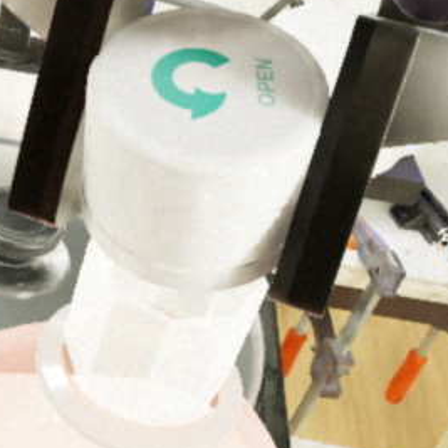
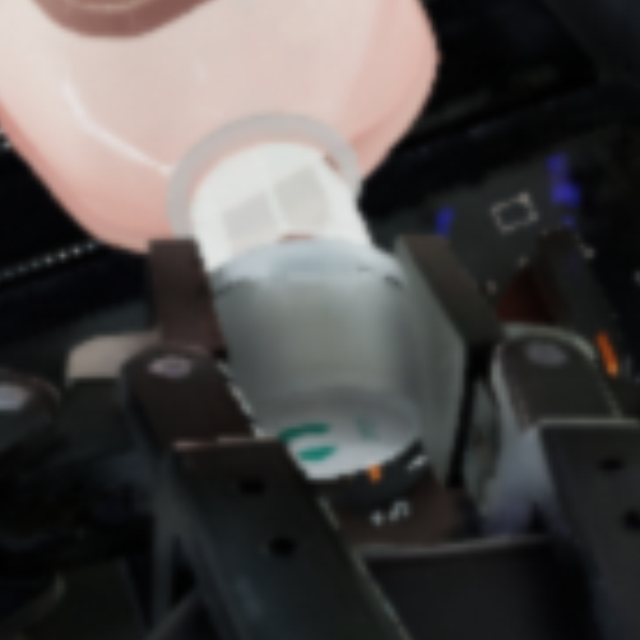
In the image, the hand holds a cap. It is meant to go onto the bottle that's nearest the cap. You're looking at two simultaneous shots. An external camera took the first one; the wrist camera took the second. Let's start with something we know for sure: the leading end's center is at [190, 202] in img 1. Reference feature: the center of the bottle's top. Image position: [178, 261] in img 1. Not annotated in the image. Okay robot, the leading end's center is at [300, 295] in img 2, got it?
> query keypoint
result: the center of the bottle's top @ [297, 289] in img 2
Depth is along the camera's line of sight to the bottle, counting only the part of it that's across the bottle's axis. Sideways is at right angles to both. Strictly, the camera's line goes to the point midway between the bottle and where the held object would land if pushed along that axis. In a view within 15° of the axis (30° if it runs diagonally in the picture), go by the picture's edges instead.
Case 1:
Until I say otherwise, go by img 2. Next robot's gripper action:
Tilt the cap's back end 10 degrees right and 11 degrees to the near side, pivoting on its leading end. Shift the cap 0.006 m to the far side. Then push it straight on.

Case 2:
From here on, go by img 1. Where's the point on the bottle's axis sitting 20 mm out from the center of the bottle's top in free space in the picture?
[220, 148]

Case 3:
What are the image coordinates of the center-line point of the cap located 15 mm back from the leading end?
[202, 126]

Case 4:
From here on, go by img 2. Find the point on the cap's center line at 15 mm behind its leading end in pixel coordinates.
[311, 387]

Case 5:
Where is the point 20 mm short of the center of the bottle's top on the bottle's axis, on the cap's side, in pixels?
[332, 387]

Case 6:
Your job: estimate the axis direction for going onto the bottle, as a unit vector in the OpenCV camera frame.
[-0.11, -0.60, 0.79]

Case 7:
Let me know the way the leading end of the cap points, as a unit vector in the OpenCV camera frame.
[0.00, -0.78, 0.62]

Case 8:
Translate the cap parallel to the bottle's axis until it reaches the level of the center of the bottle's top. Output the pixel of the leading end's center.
[289, 265]

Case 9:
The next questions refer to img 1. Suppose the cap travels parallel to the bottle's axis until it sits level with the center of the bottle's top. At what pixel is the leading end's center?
[178, 236]

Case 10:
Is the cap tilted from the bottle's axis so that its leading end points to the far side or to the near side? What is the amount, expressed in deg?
13 degrees to the far side

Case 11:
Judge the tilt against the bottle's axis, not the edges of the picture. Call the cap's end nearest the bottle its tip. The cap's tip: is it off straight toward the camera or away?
Away, by 13°.
